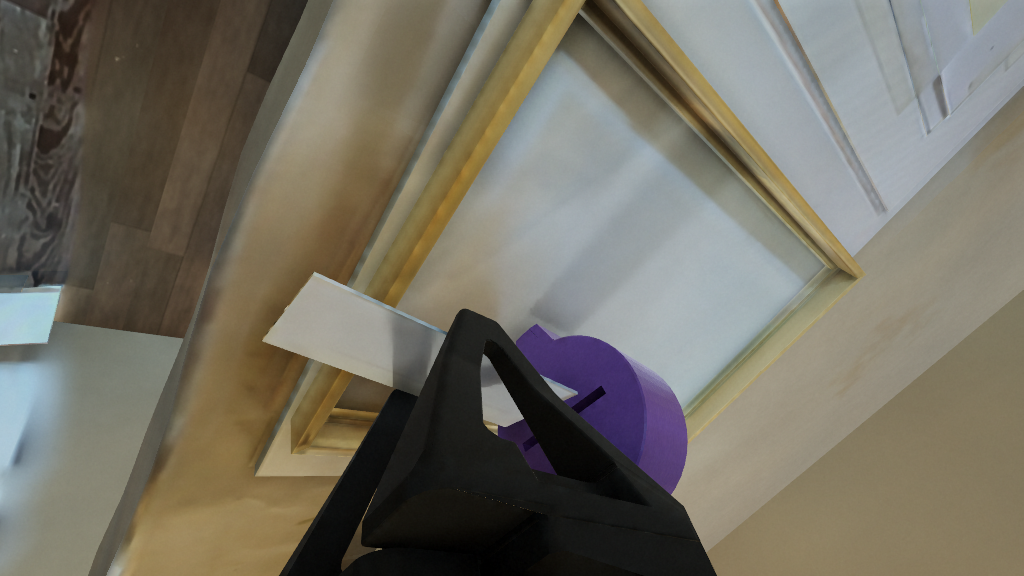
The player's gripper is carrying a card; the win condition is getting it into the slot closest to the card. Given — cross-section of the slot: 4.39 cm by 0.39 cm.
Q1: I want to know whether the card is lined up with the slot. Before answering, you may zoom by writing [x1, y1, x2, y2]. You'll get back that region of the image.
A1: [180, 86, 670, 576]
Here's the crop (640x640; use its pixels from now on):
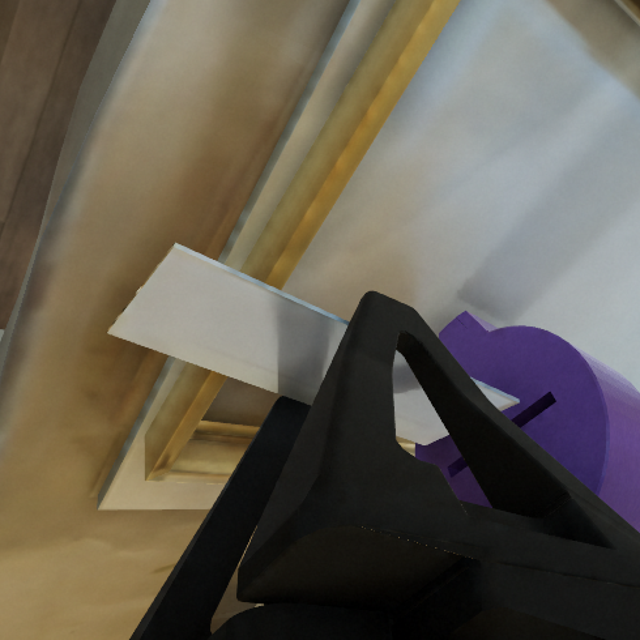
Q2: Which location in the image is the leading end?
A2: (469, 424)
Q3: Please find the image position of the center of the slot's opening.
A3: (499, 436)
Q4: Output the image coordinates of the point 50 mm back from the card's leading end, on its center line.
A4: (323, 366)
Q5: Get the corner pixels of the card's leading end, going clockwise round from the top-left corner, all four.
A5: (425, 442), (520, 399), (521, 403), (424, 446)
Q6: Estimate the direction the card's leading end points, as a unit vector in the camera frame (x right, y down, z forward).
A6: [0.76, 0.43, 0.49]
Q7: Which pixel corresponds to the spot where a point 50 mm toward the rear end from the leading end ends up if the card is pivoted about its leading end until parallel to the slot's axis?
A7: (339, 380)
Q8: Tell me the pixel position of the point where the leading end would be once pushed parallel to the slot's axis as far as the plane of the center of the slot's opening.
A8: (497, 433)
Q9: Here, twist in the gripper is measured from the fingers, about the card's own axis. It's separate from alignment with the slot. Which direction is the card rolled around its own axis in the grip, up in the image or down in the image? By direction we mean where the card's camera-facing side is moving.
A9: down
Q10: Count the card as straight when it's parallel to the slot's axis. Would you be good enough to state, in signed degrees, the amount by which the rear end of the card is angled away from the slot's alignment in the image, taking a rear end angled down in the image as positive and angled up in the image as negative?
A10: -2°
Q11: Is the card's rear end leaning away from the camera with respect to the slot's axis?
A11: yes
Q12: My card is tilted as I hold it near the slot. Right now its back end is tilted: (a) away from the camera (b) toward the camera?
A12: a
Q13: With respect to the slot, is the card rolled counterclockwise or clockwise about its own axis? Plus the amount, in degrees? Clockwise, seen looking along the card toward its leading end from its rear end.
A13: clockwise, 17°
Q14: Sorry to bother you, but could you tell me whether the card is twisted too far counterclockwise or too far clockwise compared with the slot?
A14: Clockwise
